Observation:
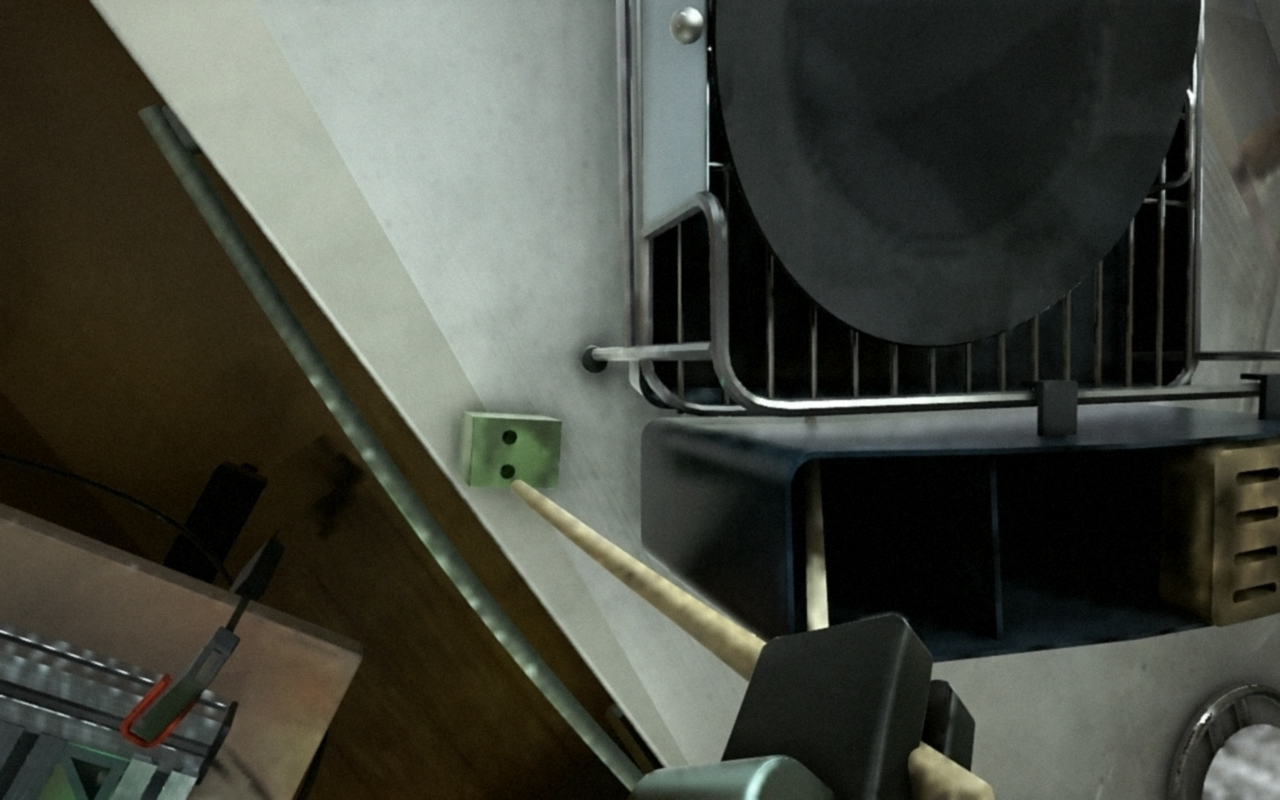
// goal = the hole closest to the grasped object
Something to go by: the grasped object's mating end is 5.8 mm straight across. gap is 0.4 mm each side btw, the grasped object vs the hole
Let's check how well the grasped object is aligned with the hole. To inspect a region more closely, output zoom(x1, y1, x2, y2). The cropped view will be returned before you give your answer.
zoom(440, 430, 540, 530)
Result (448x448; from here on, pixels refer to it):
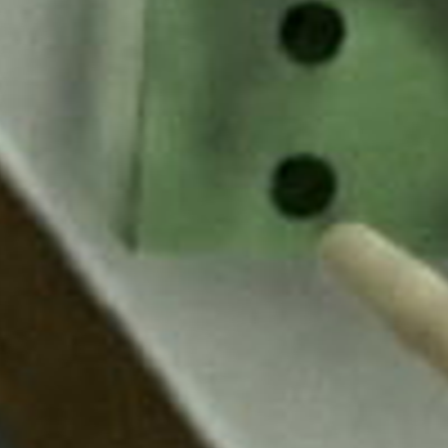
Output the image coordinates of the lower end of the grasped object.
(346, 253)
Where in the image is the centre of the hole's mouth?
(302, 186)
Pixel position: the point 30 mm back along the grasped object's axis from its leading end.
(418, 306)
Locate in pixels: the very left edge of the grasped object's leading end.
(313, 255)
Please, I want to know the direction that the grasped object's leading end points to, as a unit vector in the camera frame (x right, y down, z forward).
[-0.34, -0.03, 0.94]
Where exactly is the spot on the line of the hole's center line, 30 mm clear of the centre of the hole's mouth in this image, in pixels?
(358, 227)
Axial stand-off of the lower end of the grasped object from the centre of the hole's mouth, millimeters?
Hard to tell when looking along the axis: about 30 to 67 mm. A side view would settle it.
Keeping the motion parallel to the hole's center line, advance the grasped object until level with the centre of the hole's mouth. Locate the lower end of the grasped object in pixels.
(263, 188)
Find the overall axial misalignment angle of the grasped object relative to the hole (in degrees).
1°
